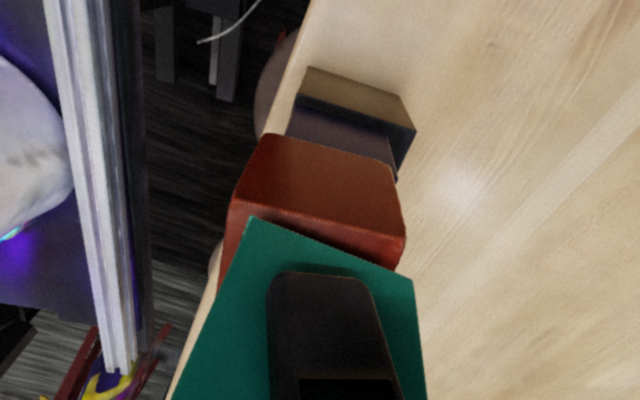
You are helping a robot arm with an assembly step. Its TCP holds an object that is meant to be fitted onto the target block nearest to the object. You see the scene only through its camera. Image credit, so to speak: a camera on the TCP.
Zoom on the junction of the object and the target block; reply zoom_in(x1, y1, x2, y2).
zoom_in(90, 10, 480, 400)
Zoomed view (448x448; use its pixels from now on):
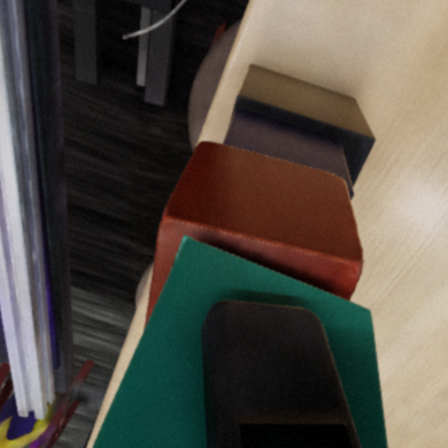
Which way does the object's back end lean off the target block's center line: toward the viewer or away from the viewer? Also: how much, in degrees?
Away, 3.6°
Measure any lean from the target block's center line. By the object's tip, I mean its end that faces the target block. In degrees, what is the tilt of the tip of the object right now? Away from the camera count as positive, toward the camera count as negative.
-3.6°
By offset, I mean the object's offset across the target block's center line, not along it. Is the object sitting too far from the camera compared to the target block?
No
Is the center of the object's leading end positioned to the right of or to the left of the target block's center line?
Right
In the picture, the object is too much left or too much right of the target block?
Too much right
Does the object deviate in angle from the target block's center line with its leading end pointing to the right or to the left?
Right
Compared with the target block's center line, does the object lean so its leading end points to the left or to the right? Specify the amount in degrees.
Right, 3.9°
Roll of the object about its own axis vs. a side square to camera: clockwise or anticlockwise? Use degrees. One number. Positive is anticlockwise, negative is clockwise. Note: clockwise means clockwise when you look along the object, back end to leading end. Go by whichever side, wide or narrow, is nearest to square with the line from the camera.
-12.7
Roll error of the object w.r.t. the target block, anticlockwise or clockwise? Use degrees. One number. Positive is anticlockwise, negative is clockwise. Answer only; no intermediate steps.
-7.7
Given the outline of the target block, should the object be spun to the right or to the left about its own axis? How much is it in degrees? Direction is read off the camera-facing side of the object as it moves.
Left, 7.7°
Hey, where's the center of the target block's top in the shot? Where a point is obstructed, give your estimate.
(242, 314)
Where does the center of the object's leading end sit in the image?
(243, 330)
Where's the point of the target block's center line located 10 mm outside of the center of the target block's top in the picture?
(238, 344)
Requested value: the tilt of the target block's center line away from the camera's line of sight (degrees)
46.3°
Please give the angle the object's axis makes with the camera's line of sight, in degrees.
52.0°
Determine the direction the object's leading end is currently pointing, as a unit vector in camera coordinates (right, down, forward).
[0.13, -0.58, 0.81]
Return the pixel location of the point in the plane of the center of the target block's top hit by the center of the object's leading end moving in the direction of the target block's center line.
(246, 308)
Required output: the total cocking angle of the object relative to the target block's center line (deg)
5.3°
